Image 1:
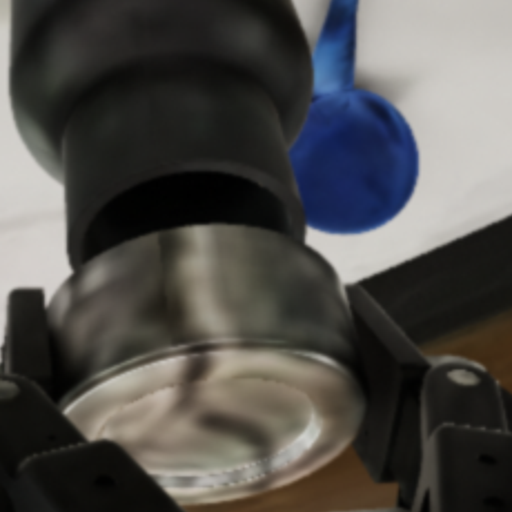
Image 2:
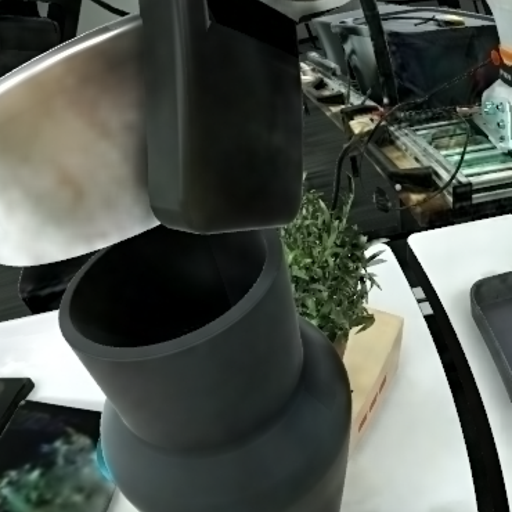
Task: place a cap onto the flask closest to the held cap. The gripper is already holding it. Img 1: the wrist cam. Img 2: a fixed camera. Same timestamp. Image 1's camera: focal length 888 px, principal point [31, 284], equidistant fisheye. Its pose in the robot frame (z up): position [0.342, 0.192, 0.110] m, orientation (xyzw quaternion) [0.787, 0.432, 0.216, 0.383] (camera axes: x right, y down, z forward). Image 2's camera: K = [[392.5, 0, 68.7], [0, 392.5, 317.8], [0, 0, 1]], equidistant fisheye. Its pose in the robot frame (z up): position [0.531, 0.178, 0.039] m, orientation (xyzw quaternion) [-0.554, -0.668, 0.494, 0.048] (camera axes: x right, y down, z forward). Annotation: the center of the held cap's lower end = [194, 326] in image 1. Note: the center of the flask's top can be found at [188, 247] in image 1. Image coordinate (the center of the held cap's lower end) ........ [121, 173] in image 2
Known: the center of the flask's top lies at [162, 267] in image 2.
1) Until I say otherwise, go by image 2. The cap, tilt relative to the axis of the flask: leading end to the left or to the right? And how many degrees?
1° left
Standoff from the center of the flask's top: 20.3 mm
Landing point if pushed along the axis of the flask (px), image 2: [164, 260]
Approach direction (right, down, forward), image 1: [-0.01, -0.79, 0.61]
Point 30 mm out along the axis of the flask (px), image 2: [93, 131]
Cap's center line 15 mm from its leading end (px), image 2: [83, 100]

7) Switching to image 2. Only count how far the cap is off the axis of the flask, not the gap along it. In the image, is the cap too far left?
No

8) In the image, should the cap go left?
Yes
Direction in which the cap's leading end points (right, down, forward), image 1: [-0.01, -0.78, 0.62]

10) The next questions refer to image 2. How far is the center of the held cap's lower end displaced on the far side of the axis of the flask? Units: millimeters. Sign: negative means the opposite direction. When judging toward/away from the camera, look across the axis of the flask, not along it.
+2.3

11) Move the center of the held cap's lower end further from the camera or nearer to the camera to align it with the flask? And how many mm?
2.3 mm nearer
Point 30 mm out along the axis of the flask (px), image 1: [207, 376]
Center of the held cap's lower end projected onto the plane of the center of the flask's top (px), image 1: [182, 241]
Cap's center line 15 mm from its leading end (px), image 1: [204, 396]
